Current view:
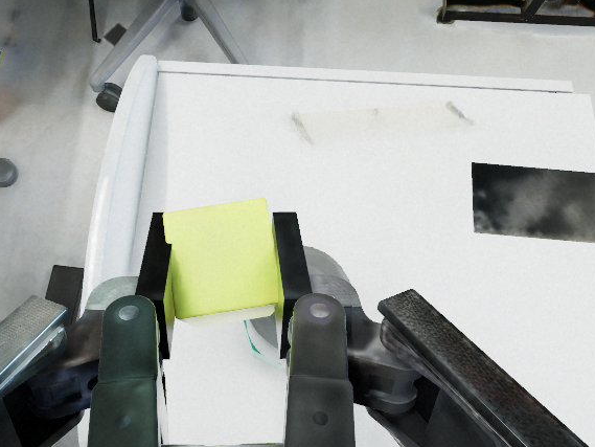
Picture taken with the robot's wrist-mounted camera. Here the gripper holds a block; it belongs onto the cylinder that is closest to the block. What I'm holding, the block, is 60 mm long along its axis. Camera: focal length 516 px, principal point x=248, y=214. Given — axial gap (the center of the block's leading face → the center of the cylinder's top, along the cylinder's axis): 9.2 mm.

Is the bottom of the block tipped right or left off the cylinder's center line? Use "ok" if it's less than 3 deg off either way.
ok
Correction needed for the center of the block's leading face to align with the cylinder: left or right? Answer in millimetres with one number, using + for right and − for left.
27.7
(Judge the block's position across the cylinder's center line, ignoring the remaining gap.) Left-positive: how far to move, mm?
-27.7 mm
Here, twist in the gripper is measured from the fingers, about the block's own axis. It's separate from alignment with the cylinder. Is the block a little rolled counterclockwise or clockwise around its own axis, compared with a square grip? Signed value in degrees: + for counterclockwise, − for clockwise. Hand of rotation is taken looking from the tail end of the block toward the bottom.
8.4
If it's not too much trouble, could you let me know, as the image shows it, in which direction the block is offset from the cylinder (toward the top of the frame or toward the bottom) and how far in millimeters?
Toward the top of the frame, 4.7 mm
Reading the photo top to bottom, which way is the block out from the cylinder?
Toward the top
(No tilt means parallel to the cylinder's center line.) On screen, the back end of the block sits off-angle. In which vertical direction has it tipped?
Down
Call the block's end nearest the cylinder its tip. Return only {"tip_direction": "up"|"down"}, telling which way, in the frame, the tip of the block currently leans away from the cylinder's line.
{"tip_direction": "up"}
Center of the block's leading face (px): x=227, y=283
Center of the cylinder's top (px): x=298, y=299
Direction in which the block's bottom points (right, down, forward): [-0.01, 0.25, 0.97]
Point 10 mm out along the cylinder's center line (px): x=301, y=294
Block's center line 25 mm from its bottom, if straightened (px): x=224, y=267
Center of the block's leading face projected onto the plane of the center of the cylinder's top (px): x=228, y=288
